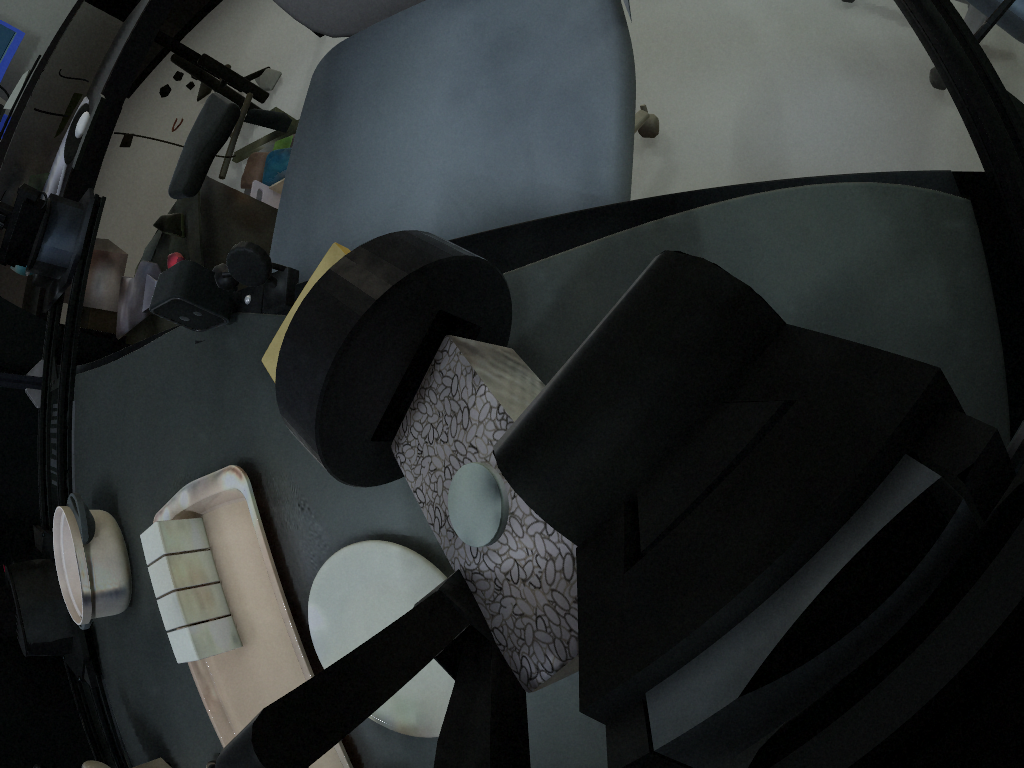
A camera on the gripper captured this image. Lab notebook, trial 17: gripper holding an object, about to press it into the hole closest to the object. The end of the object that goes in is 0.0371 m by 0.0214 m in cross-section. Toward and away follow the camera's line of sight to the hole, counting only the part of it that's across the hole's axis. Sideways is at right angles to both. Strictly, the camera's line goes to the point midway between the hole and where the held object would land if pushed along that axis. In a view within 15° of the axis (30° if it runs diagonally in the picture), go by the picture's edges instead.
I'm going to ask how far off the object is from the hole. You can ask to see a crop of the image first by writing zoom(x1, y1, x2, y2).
zoom(230, 140, 740, 650)
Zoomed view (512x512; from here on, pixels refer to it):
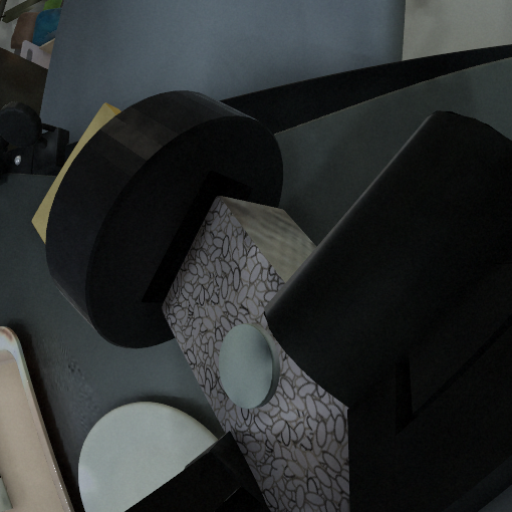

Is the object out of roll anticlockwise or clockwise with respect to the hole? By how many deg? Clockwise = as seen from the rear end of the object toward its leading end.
Anticlockwise, 12 degrees

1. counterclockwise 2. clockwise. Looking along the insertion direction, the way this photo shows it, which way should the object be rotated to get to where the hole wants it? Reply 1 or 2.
2

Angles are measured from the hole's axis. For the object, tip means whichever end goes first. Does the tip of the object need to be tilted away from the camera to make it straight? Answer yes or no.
no

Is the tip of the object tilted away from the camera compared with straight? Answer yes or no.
yes

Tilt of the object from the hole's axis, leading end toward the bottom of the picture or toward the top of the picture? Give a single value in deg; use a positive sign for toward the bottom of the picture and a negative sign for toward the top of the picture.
-15

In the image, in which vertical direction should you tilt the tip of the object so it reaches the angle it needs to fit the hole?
Down

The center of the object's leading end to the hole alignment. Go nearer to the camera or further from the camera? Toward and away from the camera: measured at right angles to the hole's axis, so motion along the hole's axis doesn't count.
Nearer

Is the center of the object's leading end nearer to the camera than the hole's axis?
No

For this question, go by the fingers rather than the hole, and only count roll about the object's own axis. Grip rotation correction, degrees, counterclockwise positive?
-14°

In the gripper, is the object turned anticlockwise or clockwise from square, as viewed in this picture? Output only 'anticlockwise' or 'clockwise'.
anticlockwise

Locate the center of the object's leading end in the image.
[219, 258]

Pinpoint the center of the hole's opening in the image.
[198, 242]

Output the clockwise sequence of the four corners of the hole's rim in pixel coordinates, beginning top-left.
[210, 169], [253, 188], [190, 302], [140, 302]

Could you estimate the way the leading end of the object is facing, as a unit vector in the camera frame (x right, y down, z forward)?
[-0.49, -0.60, 0.63]

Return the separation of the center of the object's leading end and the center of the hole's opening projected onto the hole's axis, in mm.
6.4 mm

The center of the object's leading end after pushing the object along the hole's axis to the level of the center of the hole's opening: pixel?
[203, 246]

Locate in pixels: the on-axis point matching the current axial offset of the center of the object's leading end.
[215, 255]

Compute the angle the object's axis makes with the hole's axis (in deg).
21 degrees
